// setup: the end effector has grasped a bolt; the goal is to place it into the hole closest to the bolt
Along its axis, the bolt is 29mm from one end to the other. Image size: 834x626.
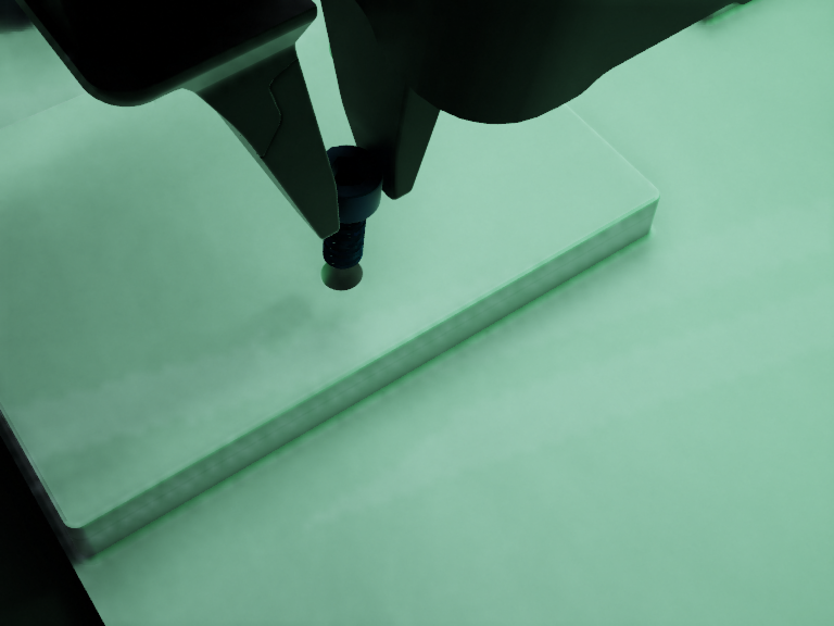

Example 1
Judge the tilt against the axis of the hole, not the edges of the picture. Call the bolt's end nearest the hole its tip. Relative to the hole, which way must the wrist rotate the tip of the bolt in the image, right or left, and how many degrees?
Right, 4 degrees
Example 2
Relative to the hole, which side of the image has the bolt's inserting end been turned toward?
Left
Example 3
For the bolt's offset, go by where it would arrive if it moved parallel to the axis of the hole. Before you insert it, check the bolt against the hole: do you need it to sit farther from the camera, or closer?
Farther
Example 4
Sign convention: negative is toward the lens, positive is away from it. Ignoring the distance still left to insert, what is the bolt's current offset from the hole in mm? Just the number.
-4.2
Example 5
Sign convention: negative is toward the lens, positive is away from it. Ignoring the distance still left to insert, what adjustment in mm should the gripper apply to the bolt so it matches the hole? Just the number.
4.2
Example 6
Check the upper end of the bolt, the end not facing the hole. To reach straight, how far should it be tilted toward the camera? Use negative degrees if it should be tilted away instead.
-5°
